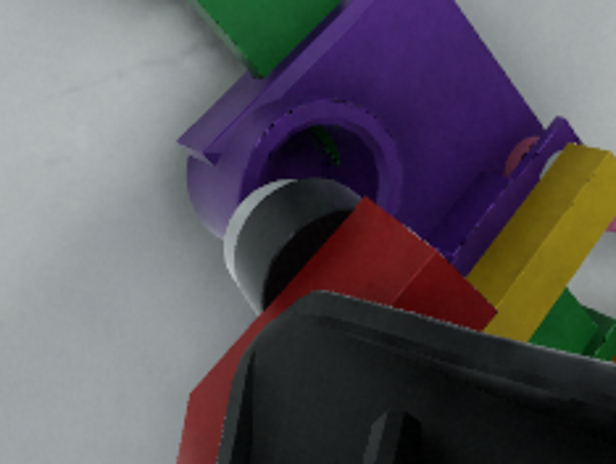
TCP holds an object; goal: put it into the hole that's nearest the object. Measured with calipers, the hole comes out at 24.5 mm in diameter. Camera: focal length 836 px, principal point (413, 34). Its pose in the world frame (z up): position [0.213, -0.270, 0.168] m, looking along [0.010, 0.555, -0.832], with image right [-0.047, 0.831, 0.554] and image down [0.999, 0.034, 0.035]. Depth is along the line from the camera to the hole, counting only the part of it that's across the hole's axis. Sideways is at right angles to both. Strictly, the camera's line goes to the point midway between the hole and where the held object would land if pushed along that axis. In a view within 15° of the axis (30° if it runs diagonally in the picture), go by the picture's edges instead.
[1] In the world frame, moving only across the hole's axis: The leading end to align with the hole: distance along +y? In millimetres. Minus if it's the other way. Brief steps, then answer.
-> Move down in the image ≈ -10.1 mm, along [0.89, -0.45, 0.00]
Move farther from the camera ≈ 6.5 mm, along [0.45, 0.89, 0.00]
y: -10.1 × -0.45 + 6.5 × 0.89 = 10.3 mm
Answer: +10.3
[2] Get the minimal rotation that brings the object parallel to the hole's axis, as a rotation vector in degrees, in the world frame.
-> [-7, -6, 0]
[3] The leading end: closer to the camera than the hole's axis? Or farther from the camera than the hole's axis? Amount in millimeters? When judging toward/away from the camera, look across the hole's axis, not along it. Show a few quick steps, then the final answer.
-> Leading end at (280, 234), hole at (325, 192)
Gap along the axis ≈ 3.6 mm
Pushed straight in, it lands at (272, 230)
Its miss has a component of 31.3 px closer to the camera
Scale that way ≈ 4.81 px/mm
Offset = 31.3 / 4.81 = 6.5 mm
Answer: closer, 6.5 mm
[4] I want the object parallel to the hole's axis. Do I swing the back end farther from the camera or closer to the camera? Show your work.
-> Leading end at (280, 234)
20 mm back along its center line: (320, 279)
If it were straight, that would be at (335, 265)
The difference has a component of 6.6 px closer to the camera
At about 5.47 px/mm, that's 6.6 / 5.47 = 1.2 mm
Its back end leans asin(1.2 / 20) = 3° that way, so its leading end points farther from the camera
Answer: farther
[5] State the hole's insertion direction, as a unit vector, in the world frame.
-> [0.00, 0.00, -1.00]
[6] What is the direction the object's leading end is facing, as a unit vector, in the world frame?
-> [-0.10, 0.12, -0.99]
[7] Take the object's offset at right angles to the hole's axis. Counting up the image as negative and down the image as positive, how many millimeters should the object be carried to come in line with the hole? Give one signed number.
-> -10.1 mm
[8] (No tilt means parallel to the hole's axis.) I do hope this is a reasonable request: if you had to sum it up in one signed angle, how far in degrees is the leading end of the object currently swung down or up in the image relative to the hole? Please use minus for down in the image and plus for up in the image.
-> +8°
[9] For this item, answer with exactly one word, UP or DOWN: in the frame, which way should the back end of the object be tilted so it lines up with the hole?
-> UP
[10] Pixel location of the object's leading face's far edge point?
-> (327, 256)
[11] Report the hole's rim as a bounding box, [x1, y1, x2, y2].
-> [259, 120, 386, 263]
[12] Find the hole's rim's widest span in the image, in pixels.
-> 148 px
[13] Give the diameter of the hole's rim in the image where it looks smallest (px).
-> 124 px
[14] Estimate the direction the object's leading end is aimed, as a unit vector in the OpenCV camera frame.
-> [-0.44, -0.13, 0.89]
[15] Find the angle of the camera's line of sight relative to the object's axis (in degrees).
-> 27°
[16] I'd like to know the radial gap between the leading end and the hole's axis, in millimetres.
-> 12.0 mm
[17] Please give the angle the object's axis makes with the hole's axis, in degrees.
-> 9°
